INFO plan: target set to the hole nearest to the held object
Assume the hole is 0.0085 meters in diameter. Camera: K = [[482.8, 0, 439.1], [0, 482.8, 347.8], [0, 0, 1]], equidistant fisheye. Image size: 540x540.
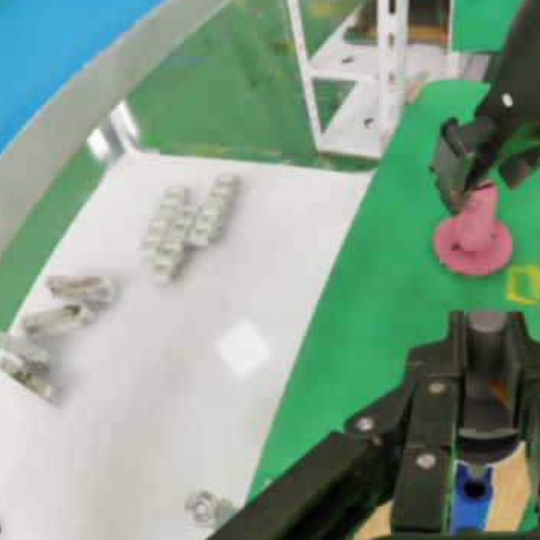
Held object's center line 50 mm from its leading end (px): [482, 385]
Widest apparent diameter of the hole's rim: 20 px
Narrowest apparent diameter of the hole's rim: 16 px
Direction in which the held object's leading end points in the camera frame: [0.01, 0.81, 0.59]
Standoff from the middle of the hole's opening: 5.1 mm
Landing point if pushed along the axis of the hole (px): [474, 480]
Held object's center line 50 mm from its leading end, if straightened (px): [495, 384]
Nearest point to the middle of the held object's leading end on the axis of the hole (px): [475, 481]
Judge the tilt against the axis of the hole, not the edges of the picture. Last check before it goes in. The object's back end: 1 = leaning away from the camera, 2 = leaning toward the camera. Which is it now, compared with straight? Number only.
2
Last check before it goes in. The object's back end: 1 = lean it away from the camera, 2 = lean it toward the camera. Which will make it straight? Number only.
1
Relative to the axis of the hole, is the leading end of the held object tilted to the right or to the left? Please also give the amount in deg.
Right, 5 degrees
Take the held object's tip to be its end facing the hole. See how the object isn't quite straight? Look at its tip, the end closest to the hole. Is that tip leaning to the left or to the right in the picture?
Right
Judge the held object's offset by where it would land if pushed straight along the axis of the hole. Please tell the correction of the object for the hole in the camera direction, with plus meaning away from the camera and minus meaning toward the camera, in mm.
-5.0 mm
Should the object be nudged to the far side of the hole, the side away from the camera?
No
